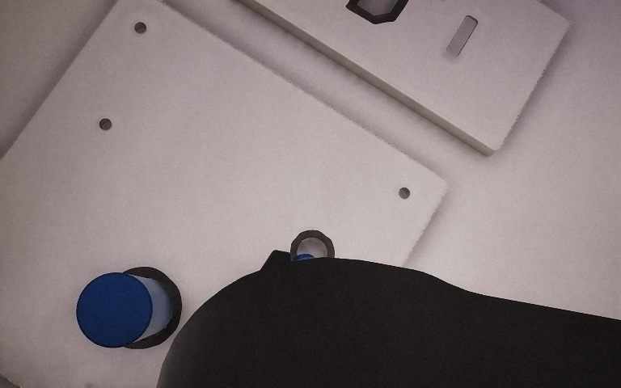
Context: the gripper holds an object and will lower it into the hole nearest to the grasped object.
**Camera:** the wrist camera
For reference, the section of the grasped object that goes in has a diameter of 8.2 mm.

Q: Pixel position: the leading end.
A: (304, 269)
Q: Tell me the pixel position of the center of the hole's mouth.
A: (312, 252)
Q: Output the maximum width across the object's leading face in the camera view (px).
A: 33 px
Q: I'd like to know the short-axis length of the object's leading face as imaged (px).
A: 32 px
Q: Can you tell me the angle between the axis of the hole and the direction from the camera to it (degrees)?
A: 7°
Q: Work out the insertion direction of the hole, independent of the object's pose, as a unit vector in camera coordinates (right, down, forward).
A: [-0.10, 0.15, 0.98]
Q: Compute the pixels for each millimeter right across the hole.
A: 3.5
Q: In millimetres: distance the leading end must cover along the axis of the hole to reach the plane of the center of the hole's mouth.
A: Hard to tell when looking along the axis: roughly 12 to 32 mm. A look from the side would settle it.
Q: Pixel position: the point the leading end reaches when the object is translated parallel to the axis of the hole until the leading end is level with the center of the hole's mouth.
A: (298, 271)
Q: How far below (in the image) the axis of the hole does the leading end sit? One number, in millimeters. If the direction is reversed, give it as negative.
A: 5
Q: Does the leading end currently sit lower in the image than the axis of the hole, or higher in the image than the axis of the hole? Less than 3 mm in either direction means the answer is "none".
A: lower
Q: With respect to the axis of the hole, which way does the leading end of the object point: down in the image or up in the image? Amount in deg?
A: Can't tell exactly from this view: probably between 27° up and 36° down. I'd look again from closer, or from another side.
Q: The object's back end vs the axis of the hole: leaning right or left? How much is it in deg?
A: Unclear from this view: probably between 51° left and 13° right. I'd look again from closer, or from another side.
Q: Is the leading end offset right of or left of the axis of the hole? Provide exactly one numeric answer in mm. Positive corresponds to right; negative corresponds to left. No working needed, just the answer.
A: -4
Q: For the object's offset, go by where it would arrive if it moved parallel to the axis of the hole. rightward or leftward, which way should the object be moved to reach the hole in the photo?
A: rightward
